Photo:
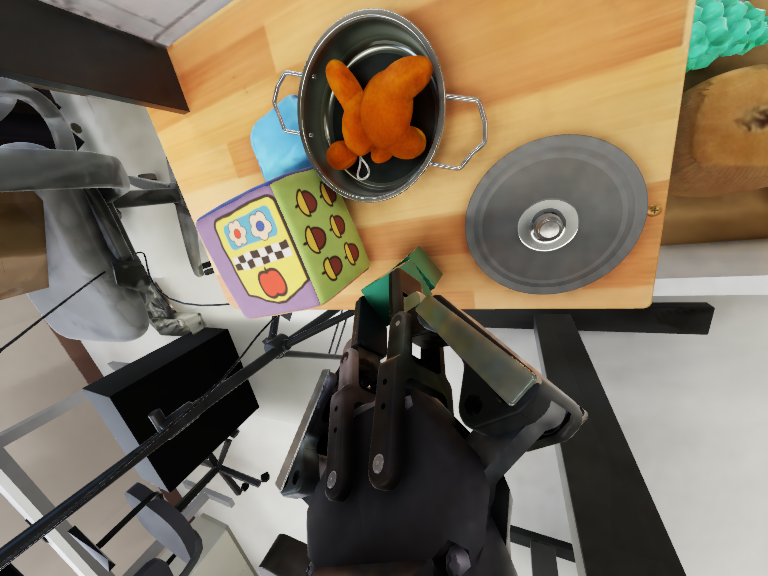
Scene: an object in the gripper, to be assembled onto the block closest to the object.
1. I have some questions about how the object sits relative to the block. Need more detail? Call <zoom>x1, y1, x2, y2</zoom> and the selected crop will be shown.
<zoom>370, 210, 490, 330</zoom>
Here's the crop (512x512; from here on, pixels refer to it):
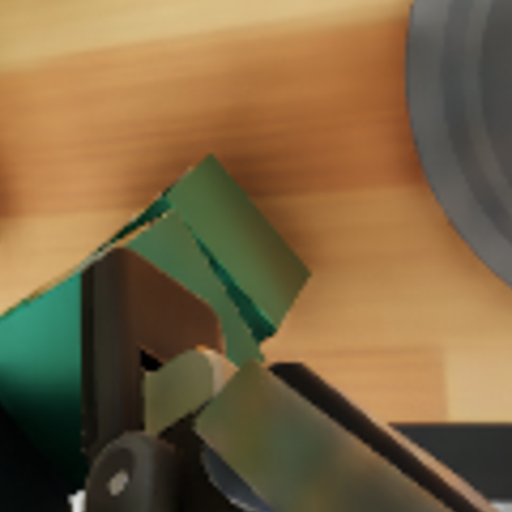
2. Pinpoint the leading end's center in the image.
[150, 322]
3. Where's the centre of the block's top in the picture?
[156, 312]
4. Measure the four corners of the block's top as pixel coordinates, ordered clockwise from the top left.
[43, 294], [162, 194], [278, 333], [151, 421]
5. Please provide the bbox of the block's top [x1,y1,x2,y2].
[43, 194, 278, 421]
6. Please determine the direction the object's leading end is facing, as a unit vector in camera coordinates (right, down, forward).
[0.41, -0.32, 0.86]
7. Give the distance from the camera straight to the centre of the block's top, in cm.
19.8 cm
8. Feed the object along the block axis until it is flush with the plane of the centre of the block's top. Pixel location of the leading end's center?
[156, 315]
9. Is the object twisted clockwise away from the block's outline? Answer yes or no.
Yes
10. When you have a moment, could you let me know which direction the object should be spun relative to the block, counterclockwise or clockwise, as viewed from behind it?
Counterclockwise
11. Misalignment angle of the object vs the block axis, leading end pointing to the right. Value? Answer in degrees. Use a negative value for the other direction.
1.4
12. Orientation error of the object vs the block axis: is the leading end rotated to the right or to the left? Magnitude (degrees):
Right, 1.4°
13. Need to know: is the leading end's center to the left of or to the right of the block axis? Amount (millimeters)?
Left, 0.1 mm
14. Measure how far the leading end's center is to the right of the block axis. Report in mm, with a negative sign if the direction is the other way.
-0.1
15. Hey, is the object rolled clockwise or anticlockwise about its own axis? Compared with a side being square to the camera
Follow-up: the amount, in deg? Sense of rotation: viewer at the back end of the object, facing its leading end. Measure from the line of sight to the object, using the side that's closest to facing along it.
Clockwise, 12.8°
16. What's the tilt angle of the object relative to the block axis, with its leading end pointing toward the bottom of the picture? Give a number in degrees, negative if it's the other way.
3.4
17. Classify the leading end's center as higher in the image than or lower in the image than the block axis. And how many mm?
Lower, 0.5 mm
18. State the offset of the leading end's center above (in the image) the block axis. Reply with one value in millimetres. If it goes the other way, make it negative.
-0.5
